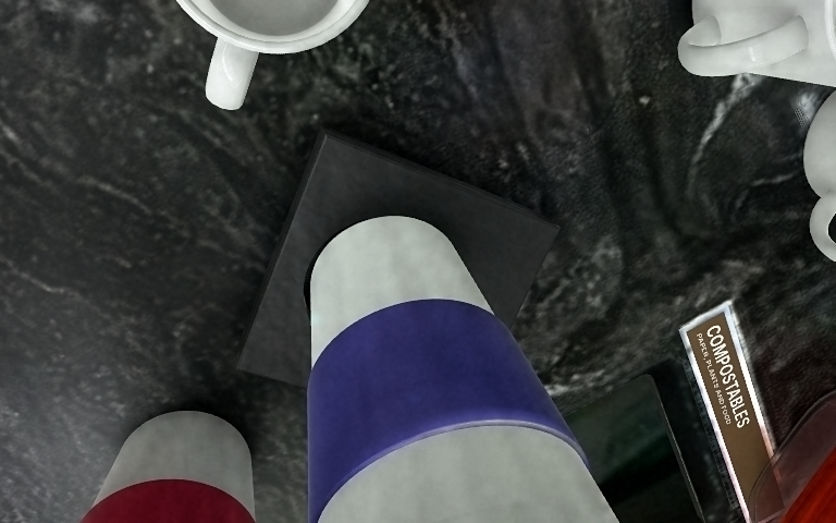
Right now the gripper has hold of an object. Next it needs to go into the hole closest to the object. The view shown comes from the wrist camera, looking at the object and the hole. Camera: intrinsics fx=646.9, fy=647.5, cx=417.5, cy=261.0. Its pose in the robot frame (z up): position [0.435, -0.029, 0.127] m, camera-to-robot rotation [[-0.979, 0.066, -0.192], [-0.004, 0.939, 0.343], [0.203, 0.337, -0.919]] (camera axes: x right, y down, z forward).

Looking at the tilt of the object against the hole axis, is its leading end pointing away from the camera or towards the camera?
towards

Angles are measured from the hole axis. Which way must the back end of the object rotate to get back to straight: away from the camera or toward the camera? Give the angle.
Toward the camera, 16°

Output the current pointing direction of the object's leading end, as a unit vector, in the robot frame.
[0.02, -0.29, -0.96]

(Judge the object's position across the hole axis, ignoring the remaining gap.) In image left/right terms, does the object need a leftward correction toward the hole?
Yes

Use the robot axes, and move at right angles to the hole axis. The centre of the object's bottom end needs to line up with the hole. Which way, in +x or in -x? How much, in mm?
1.1 mm +x

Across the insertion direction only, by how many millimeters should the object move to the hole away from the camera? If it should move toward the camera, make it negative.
+10.0 mm

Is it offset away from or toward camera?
Toward

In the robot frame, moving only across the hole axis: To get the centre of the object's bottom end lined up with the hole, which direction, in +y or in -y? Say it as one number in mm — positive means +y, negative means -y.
11.1
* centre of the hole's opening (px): x=379, y=290
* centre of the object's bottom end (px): x=384, y=275
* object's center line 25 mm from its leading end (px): x=395, y=312
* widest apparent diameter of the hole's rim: 150 px
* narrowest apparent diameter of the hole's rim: 136 px
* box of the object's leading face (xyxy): [312, 214, 454, 329]
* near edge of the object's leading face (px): x=360, y=220
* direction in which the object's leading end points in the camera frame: [-0.21, -0.59, 0.78]
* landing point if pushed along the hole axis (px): x=381, y=267
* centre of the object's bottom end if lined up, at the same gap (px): x=382, y=298
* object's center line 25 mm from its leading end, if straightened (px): x=394, y=297
